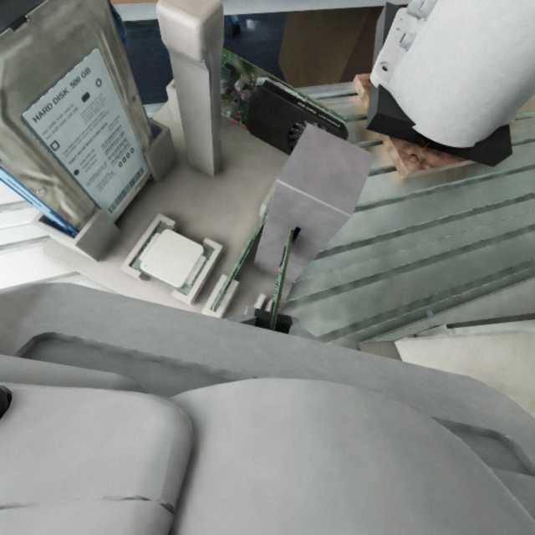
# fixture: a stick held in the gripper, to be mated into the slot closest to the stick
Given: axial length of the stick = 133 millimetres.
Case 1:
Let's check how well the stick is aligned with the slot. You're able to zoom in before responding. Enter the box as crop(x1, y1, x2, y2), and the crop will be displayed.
crop(160, 160, 340, 340)
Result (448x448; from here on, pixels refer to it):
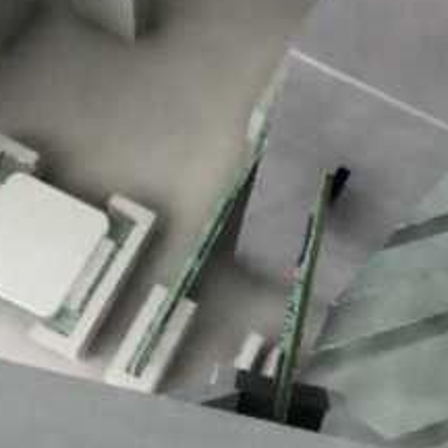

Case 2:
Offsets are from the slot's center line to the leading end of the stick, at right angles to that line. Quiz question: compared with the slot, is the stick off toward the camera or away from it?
Away from it
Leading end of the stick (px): (318, 200)
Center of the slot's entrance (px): (329, 195)
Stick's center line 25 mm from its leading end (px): (300, 288)
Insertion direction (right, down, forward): [0.42, -0.84, 0.34]
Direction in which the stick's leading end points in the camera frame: [0.21, -0.92, 0.34]
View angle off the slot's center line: 62.6 deg
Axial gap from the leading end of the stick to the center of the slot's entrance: 1.0 mm
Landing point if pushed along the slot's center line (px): (320, 196)
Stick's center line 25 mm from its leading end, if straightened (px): (279, 281)
